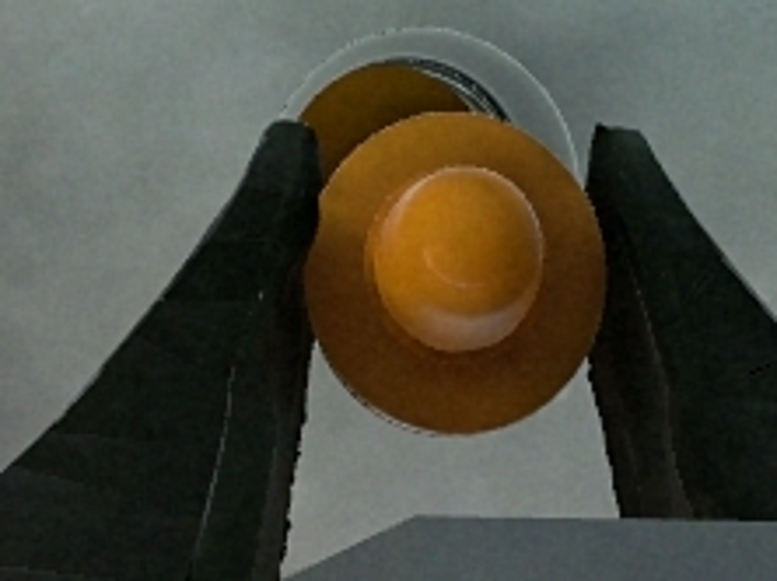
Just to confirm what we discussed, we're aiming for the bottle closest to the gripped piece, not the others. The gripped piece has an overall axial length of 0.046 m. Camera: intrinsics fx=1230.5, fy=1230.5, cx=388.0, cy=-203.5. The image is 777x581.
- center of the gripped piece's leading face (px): (447, 278)
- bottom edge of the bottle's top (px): (385, 283)

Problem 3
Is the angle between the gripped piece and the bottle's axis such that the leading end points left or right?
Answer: left
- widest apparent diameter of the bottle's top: 218 px
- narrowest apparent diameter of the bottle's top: 206 px

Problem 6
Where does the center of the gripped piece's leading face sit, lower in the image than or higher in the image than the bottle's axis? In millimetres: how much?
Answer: lower, 11.9 mm
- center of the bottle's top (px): (385, 170)
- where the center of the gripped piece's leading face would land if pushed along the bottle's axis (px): (450, 275)

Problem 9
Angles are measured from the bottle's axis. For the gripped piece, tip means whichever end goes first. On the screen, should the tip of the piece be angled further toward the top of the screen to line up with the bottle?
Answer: Yes

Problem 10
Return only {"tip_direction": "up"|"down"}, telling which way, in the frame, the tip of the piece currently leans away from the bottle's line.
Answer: {"tip_direction": "down"}
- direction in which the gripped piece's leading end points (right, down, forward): [0.00, 0.42, 0.91]

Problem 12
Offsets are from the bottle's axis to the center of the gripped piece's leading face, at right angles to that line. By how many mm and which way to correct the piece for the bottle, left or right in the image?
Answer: 7.7 mm left

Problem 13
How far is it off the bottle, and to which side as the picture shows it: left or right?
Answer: 7.7 mm to the right
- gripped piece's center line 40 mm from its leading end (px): (470, 247)

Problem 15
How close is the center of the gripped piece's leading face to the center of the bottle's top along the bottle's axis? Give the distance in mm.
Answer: Unclear when looking along the axis: roughly 0 to 15 mm. A side view would settle it.
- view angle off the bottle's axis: 5°
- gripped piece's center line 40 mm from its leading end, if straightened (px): (429, 298)
